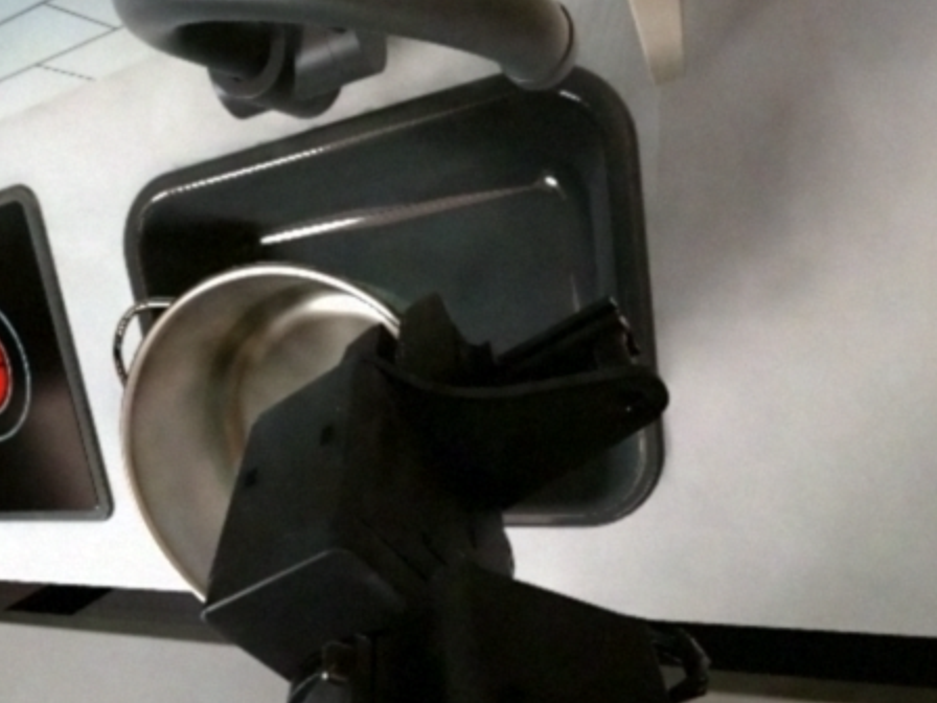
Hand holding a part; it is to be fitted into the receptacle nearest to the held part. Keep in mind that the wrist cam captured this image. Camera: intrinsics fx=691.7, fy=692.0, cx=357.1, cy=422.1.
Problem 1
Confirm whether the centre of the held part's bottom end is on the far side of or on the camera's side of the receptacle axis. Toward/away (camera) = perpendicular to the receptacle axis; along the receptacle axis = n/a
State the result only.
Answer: Camera's side

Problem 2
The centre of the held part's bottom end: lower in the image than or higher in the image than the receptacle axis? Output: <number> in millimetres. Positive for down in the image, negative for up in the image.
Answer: 30.9

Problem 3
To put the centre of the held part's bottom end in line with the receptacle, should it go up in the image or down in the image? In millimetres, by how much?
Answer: 30.9 mm up

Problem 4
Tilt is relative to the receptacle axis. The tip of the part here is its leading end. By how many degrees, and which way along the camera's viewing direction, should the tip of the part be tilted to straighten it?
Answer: 4° toward the camera

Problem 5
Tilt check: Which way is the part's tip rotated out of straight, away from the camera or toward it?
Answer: The tip is rotated 4° away from the camera.

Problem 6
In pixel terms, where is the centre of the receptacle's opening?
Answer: (353, 339)

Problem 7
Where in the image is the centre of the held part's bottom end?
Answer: (344, 426)

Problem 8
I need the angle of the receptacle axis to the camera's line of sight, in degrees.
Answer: 27

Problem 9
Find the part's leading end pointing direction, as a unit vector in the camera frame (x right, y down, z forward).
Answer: [0.37, -0.21, 0.90]

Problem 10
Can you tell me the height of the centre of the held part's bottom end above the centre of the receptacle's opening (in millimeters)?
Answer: 51.3

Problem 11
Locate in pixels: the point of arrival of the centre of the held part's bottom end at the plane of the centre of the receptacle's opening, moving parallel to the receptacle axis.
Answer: (396, 397)
